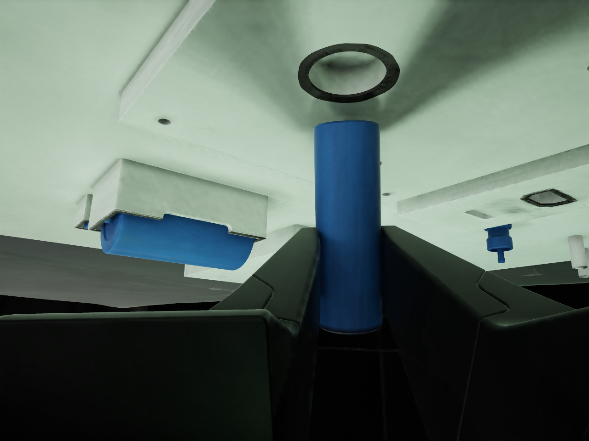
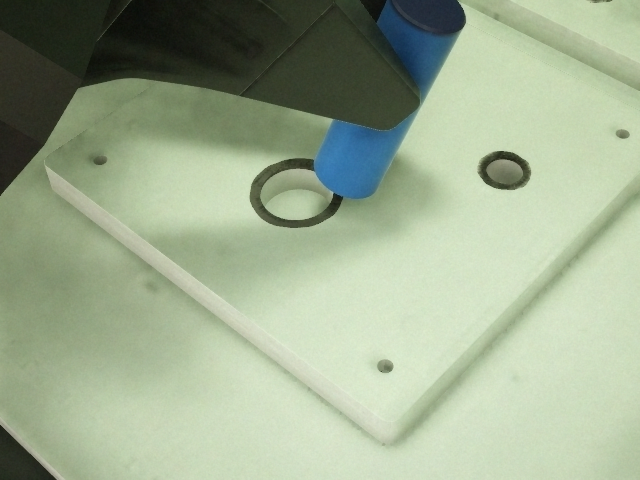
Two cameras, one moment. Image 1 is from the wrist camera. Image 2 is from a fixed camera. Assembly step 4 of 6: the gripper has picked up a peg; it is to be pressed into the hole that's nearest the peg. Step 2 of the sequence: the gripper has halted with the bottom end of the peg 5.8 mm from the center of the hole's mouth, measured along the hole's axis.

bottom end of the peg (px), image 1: (346, 125)
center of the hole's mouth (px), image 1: (347, 76)
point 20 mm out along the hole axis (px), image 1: (348, 159)
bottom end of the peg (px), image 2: (346, 174)
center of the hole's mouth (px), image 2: (296, 192)
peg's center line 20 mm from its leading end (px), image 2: (376, 111)
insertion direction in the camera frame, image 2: [0.02, 0.65, 0.76]
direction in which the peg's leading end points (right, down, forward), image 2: [-0.31, 0.63, 0.71]
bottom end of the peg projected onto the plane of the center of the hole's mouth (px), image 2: (346, 191)
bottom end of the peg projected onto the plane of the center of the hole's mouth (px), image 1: (346, 104)
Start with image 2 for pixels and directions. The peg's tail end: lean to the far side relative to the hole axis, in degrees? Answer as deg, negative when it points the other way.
1
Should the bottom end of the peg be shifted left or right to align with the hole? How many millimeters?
left, 11.6 mm
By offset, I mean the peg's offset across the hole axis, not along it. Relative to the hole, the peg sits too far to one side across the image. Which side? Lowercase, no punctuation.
right
